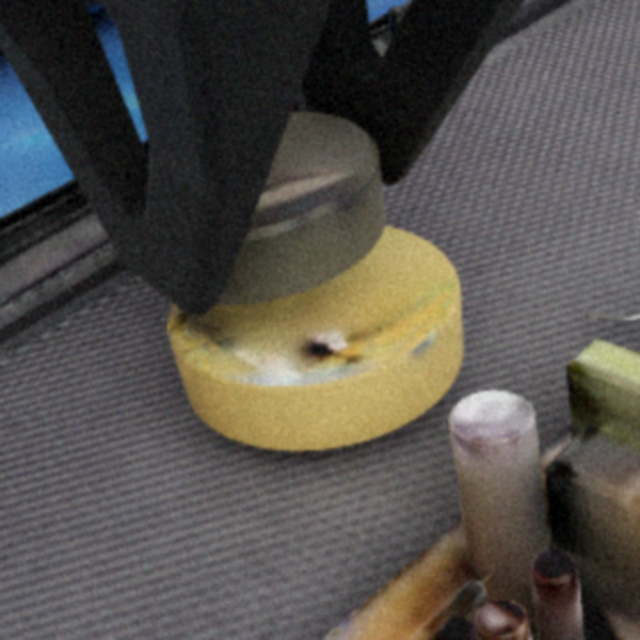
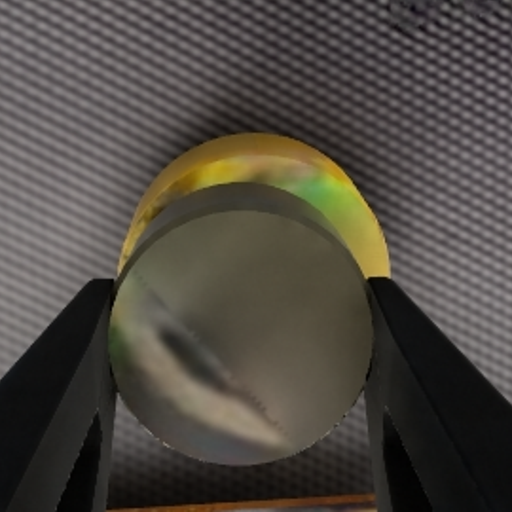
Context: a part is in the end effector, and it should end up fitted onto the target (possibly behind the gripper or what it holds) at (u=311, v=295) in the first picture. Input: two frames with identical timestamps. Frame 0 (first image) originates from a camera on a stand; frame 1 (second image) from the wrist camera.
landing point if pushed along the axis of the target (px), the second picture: (237, 263)
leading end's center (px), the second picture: (240, 298)
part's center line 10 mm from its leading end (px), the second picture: (241, 338)
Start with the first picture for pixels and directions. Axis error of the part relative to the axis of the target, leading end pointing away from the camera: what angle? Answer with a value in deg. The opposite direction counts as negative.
-1
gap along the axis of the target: 0.94 cm
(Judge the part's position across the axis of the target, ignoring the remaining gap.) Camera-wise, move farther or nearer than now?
Nearer
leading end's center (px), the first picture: (268, 237)
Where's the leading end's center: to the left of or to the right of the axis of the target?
left
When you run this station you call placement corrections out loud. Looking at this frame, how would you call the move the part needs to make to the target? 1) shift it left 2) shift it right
2
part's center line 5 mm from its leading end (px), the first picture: (259, 204)
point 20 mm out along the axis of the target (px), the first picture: (286, 164)
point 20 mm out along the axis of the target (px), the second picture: (266, 370)
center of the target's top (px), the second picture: (255, 285)
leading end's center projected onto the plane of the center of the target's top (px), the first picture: (279, 297)
